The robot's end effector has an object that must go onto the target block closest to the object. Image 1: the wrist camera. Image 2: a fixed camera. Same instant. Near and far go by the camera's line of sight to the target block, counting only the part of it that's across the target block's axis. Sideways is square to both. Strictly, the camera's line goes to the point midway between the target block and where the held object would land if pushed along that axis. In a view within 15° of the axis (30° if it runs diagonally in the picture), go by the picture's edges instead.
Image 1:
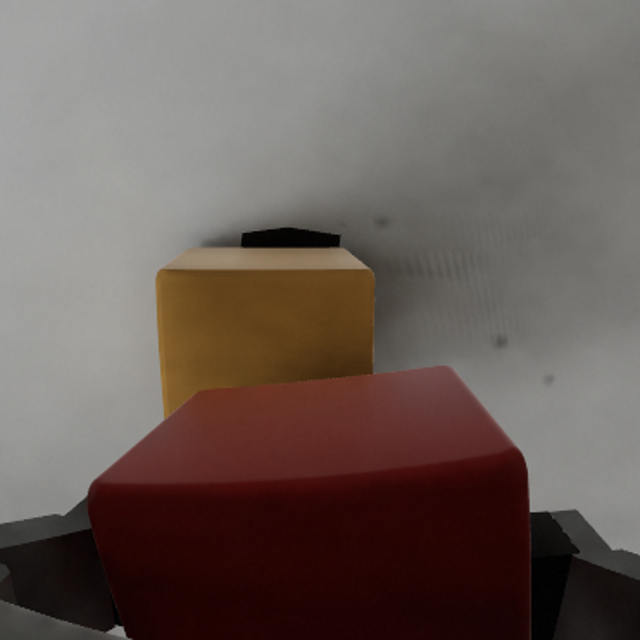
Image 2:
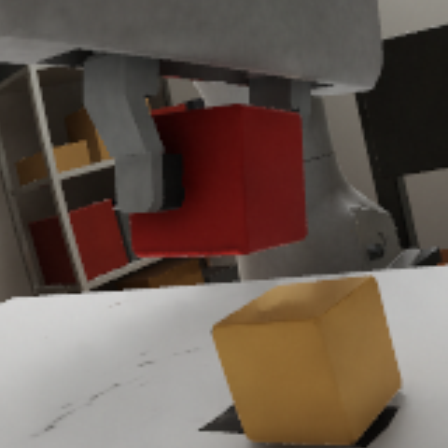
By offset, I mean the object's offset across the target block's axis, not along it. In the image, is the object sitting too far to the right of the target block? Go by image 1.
Yes
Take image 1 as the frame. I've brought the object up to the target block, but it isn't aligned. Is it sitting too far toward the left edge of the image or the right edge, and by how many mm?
The right edge, 10.7 mm
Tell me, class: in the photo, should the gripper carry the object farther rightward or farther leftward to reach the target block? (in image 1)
It should carry it farther leftward.
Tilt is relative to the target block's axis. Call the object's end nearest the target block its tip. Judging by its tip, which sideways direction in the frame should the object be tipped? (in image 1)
Left
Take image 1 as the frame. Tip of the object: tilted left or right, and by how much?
Right by 8°
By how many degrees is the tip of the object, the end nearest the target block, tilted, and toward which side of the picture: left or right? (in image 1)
8° to the right
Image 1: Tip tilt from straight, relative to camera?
7° away from the camera.
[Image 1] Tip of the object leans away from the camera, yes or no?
Yes
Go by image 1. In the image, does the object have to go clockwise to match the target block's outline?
Yes.
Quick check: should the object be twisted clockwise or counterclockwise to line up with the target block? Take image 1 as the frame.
clockwise
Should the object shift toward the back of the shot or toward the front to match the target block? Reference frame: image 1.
Toward the front
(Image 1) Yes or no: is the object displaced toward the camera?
No
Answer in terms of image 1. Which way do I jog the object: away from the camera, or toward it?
toward
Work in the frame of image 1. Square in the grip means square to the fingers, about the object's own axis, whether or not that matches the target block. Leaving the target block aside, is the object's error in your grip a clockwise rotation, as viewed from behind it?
No
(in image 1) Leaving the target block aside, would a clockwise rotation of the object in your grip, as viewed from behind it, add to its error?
No
